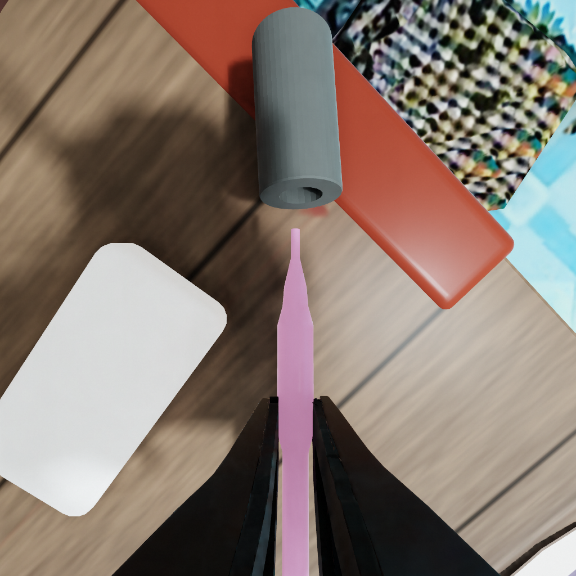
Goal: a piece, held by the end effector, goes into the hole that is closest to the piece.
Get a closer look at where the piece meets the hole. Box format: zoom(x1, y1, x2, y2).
zoom(170, 150, 380, 360)
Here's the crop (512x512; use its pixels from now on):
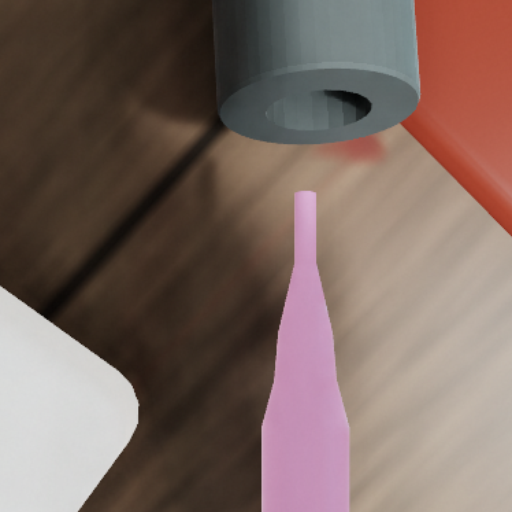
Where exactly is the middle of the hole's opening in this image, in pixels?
(318, 111)
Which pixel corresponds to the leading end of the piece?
(305, 193)
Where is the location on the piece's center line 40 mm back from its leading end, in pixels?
(305, 507)
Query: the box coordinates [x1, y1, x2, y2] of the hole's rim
[266, 89, 371, 130]
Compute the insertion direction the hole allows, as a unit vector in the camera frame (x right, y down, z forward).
[-0.06, -1.00, 0.07]
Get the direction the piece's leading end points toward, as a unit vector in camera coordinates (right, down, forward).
[0.00, -1.00, 0.05]
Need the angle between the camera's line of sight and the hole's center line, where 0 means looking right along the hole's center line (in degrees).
69°
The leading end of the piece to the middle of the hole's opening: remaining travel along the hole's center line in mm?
9 mm
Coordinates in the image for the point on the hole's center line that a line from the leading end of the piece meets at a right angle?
(322, 182)
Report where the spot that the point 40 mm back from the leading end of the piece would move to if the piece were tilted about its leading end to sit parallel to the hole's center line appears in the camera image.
(323, 507)
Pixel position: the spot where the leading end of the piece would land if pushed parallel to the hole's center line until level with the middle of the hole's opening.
(301, 126)
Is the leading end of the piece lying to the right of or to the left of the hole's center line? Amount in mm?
Left, 2 mm
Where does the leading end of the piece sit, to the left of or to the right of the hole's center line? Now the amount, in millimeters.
Left, 2 mm
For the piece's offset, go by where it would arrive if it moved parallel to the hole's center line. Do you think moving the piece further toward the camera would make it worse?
No
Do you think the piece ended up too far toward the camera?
No
